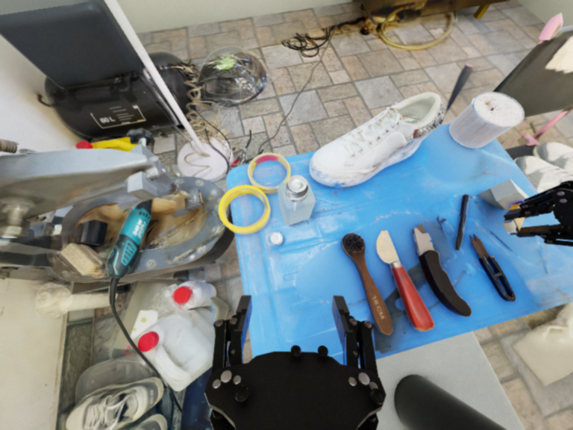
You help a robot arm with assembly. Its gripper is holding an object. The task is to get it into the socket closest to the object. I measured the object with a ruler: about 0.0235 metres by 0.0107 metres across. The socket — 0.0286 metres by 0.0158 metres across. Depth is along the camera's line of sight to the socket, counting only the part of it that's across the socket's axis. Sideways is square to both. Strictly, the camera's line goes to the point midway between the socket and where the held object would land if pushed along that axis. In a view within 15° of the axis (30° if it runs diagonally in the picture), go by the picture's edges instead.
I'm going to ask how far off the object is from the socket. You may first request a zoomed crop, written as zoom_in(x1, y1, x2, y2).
zoom_in(473, 170, 573, 270)
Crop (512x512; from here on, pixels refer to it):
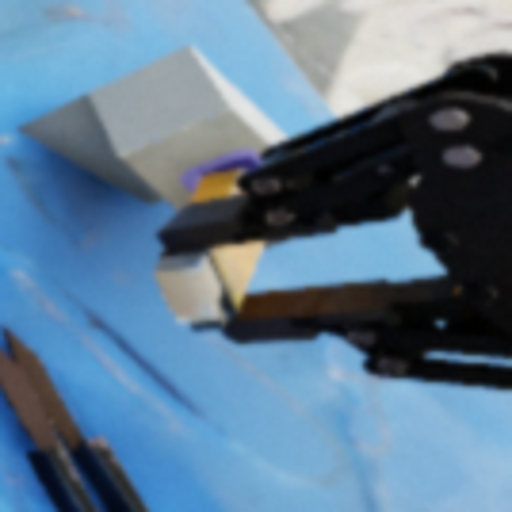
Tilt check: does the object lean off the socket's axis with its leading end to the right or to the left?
right
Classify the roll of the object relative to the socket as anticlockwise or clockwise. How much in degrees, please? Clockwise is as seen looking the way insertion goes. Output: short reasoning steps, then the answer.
Across its leading end, its midline runs from x=214, y=203 to x=259, y=196
Matched to the socket, that would run from x=216, y=206 to x=257, y=193
So it's rolled about 13° clockwise
=> 13 degrees clockwise
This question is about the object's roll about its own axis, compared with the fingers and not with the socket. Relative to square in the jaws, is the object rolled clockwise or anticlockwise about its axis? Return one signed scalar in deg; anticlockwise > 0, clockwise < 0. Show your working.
Across its leading end, its midline runs from x=214, y=203 to x=259, y=196
Square in the fingers, that would run from x=215, y=205 to x=258, y=195
So it's rolled about 8° clockwise
=> -8
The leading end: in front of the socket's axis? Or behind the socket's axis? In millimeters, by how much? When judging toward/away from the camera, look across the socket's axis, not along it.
4.1 mm in front
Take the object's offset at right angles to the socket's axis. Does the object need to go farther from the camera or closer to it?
Farther from the camera, by 4.1 mm.
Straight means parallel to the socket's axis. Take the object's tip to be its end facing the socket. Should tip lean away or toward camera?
toward
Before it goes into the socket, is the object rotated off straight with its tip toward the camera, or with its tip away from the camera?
It's rotated with its tip away from the camera.
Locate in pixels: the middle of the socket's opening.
x=247, y=195
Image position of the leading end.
x=236, y=200
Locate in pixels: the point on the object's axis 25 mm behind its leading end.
x=223, y=229
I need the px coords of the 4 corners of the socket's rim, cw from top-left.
x=187, y=179, x=248, y=154, x=308, y=211, x=245, y=233
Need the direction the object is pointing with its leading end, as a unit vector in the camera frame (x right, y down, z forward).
[0.77, -0.40, 0.50]
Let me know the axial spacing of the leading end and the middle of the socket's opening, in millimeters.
7.0
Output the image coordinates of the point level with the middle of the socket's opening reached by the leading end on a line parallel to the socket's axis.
x=230, y=189
